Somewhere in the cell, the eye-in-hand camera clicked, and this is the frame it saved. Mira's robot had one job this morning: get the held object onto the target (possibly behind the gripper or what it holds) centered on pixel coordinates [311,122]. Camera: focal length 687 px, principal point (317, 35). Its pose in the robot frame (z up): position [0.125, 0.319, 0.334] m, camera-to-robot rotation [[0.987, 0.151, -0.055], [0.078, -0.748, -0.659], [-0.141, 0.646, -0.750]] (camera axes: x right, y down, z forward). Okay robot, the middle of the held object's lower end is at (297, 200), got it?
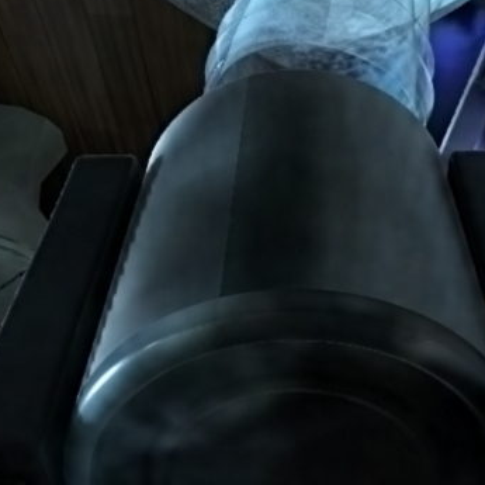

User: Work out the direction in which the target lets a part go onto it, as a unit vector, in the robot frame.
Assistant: [0.00, 0.00, -1.00]
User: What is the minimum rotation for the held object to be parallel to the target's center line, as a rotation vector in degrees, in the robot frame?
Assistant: [19, -8, 0]
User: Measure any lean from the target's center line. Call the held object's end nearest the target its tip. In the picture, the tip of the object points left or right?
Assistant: left
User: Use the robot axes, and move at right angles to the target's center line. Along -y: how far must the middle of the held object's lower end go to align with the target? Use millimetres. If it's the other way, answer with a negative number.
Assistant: -3
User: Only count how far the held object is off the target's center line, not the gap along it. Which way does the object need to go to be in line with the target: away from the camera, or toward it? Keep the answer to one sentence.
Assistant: It needs to go toward the camera.
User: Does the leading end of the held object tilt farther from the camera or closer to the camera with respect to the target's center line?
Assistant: farther
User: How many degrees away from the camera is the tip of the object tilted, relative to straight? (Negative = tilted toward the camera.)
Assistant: 19°
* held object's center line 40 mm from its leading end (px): (294, 473)
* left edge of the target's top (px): (201, 99)
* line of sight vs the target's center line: 49°
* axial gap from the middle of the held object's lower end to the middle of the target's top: 13 mm
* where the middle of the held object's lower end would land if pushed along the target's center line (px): (310, 133)
